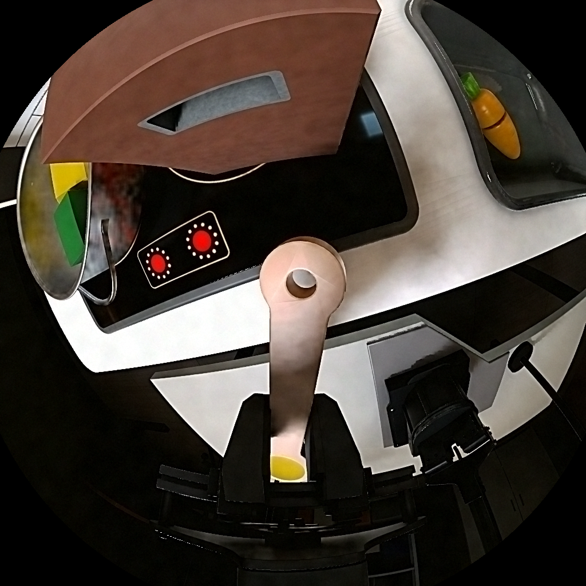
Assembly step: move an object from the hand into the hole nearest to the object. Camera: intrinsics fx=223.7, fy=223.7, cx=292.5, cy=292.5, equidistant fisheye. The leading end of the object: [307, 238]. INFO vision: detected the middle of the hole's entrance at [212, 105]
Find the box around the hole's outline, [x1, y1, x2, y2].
[144, 74, 281, 132]
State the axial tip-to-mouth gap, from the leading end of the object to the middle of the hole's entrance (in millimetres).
33.0 mm
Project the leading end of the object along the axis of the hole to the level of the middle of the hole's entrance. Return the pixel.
[291, 115]
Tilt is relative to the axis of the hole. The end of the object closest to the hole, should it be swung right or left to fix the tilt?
It should be swung left.
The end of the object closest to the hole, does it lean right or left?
It leans right.
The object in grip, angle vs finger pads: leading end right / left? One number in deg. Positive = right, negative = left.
0
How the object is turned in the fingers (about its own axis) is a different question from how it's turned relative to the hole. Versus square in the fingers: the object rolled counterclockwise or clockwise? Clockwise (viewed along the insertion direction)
Counterclockwise
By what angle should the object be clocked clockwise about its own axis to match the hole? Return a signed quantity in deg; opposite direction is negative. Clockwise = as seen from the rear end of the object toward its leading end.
5
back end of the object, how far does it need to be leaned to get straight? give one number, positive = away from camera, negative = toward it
-2°
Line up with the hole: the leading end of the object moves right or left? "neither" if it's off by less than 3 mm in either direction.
Left
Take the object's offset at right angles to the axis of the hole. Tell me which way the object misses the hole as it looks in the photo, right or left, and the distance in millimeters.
Right, 17.1 millimeters
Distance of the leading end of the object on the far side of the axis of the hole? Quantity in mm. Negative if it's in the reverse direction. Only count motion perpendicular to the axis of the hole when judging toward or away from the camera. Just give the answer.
12.2
